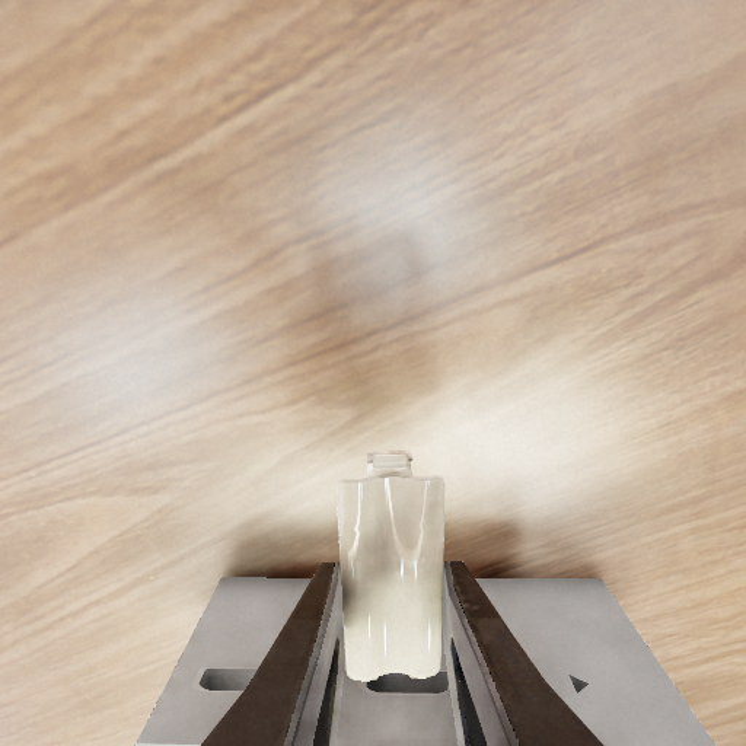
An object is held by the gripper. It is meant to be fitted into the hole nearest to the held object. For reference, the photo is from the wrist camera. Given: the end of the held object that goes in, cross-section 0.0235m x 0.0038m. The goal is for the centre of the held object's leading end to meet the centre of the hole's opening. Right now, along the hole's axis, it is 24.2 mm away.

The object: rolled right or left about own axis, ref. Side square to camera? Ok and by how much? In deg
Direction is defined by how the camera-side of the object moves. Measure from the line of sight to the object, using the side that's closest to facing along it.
right, 4 deg
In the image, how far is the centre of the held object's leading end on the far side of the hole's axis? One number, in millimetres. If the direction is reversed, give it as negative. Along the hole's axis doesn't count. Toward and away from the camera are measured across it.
-17
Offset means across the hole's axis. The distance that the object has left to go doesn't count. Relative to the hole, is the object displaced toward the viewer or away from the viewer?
Toward the viewer
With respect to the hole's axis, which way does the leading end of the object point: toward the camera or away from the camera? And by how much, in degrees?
toward, 1 deg
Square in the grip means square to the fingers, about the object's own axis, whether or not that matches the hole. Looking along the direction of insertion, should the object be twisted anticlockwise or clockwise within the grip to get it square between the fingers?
clockwise
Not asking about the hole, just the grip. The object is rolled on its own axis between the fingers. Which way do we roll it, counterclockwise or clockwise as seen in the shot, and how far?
Clockwise, 3°
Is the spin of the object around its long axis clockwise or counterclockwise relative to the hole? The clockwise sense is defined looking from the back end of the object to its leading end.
counterclockwise
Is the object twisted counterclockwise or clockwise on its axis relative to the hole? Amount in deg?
counterclockwise, 4 deg
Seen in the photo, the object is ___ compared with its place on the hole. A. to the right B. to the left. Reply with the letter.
B
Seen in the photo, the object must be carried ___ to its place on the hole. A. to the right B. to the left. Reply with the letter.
A
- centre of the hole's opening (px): (407, 681)
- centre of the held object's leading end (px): (393, 677)
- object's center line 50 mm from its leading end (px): (391, 503)
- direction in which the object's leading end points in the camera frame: [0.02, 0.97, 0.26]
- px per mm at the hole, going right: 3.2
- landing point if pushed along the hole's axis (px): (394, 744)
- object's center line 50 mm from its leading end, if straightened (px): (391, 505)
